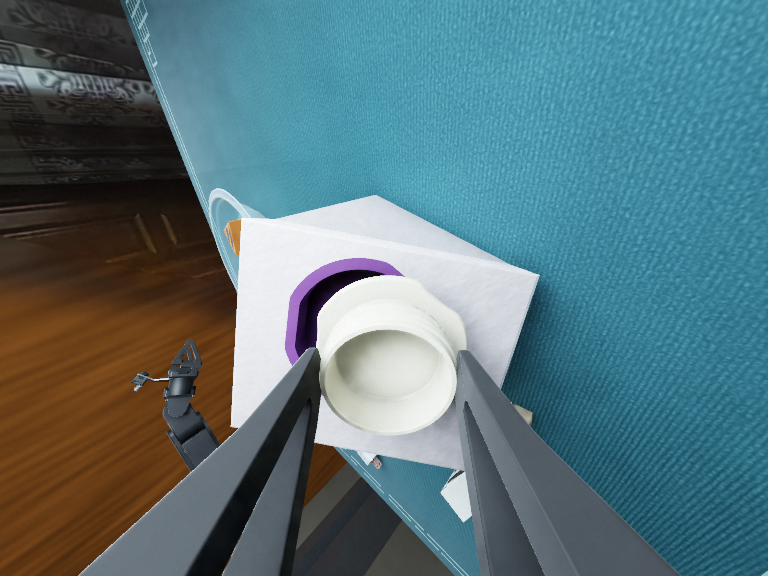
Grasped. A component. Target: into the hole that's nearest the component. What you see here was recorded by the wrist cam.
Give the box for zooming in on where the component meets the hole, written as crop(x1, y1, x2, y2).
crop(250, 140, 600, 490)
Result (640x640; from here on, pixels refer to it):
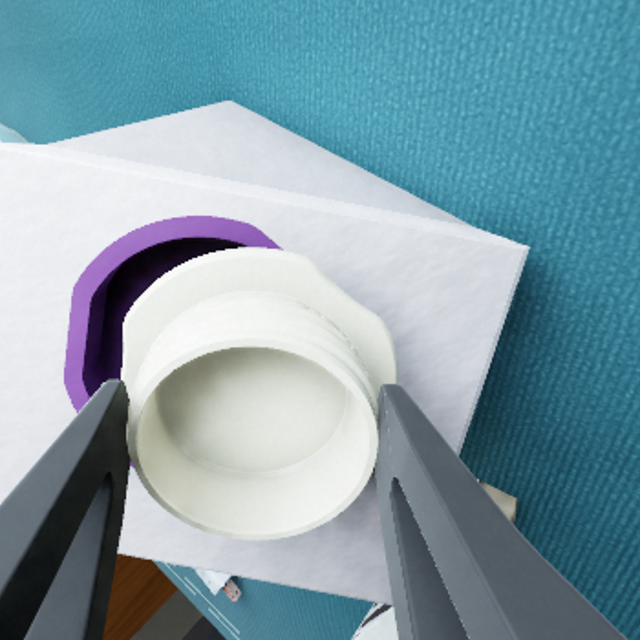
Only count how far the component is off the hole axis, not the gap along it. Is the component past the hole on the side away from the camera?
No
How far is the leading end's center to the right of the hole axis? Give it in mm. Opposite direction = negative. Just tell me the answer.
+12.8
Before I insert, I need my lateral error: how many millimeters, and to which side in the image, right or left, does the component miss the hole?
12.8 mm, right
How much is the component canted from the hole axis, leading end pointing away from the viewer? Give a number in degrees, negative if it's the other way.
-7
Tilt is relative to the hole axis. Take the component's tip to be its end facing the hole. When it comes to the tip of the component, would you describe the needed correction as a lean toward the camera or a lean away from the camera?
Away
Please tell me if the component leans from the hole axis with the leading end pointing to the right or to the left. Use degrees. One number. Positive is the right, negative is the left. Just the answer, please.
-2
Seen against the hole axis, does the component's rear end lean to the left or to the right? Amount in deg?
2° right
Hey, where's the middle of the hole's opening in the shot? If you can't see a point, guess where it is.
(203, 361)
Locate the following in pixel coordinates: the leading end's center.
(253, 379)
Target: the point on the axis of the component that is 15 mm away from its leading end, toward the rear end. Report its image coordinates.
(252, 422)
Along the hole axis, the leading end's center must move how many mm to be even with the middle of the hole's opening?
16.0 mm
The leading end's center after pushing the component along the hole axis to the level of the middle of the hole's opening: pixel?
(254, 351)
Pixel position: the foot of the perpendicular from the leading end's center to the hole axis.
(194, 391)
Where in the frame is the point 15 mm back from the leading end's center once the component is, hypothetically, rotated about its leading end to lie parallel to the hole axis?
(251, 414)
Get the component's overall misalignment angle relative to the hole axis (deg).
7
